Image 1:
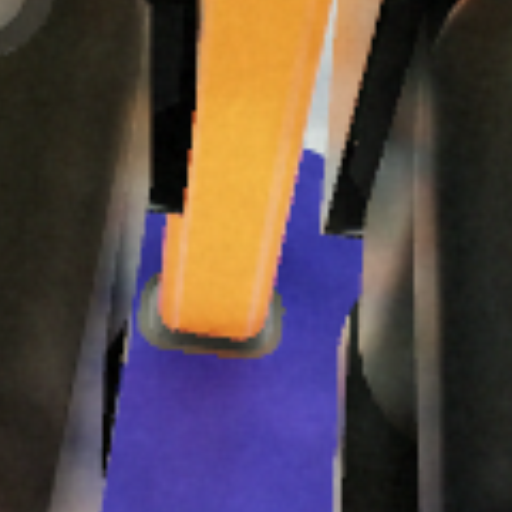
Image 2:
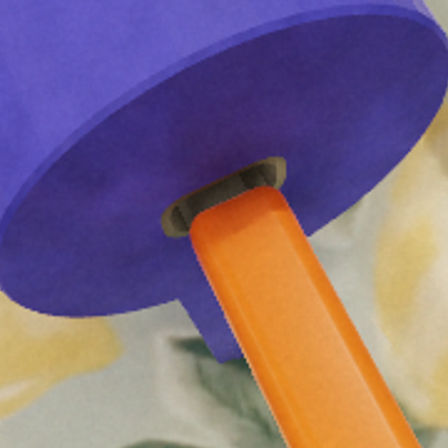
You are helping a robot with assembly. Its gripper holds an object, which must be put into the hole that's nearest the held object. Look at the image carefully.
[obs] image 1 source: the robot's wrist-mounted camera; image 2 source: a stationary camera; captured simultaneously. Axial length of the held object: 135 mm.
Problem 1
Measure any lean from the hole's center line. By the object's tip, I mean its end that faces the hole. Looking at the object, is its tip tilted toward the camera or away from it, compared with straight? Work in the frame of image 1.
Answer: away
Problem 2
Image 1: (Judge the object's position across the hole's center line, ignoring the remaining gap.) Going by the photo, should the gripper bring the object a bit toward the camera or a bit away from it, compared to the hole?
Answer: A bit away from the camera, 1.5 mm.
